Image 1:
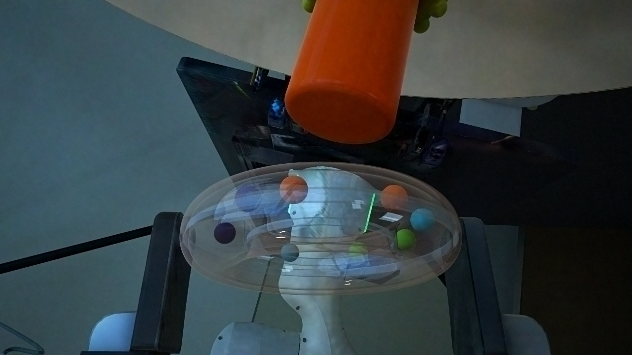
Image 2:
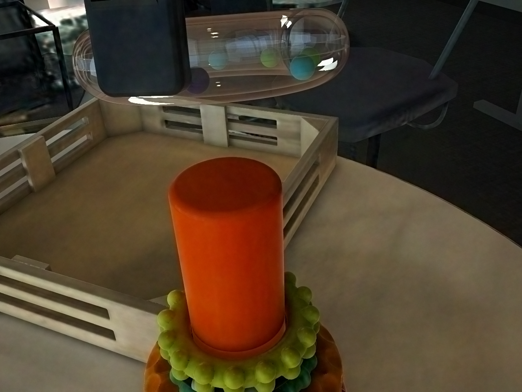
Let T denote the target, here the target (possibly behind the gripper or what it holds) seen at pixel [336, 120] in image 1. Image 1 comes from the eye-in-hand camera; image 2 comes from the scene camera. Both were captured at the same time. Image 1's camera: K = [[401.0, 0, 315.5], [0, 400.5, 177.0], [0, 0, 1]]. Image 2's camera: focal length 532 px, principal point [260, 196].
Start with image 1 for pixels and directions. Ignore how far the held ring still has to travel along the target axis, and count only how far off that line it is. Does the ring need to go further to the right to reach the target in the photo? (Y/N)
N
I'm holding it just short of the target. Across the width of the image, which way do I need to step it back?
To the left.
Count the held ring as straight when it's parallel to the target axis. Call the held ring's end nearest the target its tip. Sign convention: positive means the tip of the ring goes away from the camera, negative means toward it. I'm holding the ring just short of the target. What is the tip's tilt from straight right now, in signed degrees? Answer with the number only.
6
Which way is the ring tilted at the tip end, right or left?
Left
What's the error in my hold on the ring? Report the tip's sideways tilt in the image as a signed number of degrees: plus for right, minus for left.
-14°
